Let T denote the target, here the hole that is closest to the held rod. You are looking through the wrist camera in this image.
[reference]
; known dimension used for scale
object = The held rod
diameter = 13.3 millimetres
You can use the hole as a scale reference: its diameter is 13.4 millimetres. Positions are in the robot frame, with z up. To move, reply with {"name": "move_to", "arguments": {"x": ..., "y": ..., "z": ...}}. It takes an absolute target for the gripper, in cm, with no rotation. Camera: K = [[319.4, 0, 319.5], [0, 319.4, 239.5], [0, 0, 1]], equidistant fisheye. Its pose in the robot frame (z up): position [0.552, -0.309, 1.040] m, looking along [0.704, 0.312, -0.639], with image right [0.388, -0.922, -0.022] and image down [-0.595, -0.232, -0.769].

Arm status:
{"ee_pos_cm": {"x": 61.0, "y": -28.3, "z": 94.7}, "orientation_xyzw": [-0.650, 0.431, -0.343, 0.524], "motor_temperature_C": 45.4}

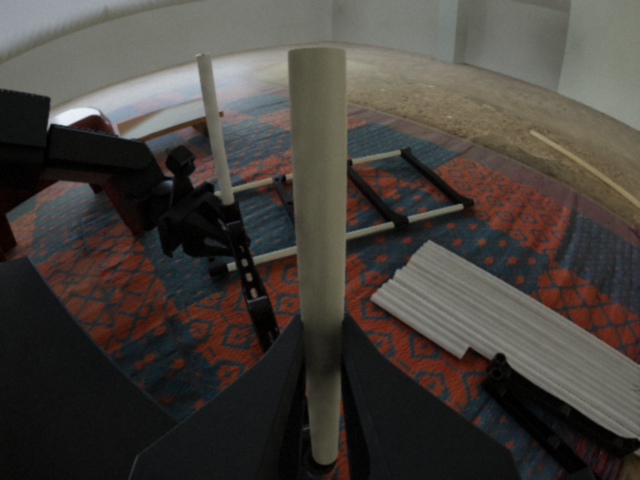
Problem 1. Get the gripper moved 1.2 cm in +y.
{"name": "move_to", "arguments": {"x": 61.0, "y": -27.1, "z": 94.7}}

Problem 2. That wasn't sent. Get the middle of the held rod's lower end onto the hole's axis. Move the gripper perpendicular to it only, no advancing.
{"name": "move_to", "arguments": {"x": 60.8, "y": -28.0, "z": 94.7}}
